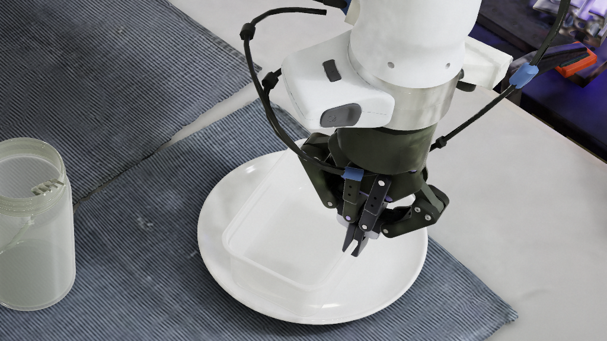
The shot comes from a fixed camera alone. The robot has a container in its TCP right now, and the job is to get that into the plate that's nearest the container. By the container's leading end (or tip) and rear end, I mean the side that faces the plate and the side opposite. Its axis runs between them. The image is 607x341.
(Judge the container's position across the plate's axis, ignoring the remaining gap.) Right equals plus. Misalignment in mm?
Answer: -4.0 mm
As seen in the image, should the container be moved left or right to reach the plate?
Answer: Right
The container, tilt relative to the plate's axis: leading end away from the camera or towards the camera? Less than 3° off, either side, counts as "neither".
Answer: neither
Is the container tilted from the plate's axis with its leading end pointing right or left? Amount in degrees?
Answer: 0°
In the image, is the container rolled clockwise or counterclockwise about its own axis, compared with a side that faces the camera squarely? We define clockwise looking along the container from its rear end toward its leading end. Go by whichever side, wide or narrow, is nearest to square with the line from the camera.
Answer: clockwise
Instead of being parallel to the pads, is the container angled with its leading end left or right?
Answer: right
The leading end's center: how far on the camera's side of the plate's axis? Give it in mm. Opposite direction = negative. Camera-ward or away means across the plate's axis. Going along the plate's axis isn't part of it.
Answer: 27.4
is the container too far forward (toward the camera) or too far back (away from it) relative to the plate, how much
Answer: too far forward, 27.4 mm
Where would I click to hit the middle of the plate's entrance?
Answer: [312, 233]
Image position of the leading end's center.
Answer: [306, 251]
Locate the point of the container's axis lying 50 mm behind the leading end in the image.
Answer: [310, 211]
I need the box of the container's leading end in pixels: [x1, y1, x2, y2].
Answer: [226, 184, 384, 322]
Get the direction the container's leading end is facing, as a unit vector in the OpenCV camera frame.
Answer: [-0.06, 0.70, 0.71]
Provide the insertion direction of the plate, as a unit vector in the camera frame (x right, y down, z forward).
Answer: [-0.05, 0.68, 0.74]
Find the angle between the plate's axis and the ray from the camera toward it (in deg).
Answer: 41°
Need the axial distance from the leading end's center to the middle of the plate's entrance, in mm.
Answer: 7.9 mm
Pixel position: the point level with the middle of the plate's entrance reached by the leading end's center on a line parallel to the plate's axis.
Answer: [306, 257]
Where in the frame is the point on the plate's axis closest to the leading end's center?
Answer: [313, 227]
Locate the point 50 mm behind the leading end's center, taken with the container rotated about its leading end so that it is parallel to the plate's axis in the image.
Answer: [309, 212]
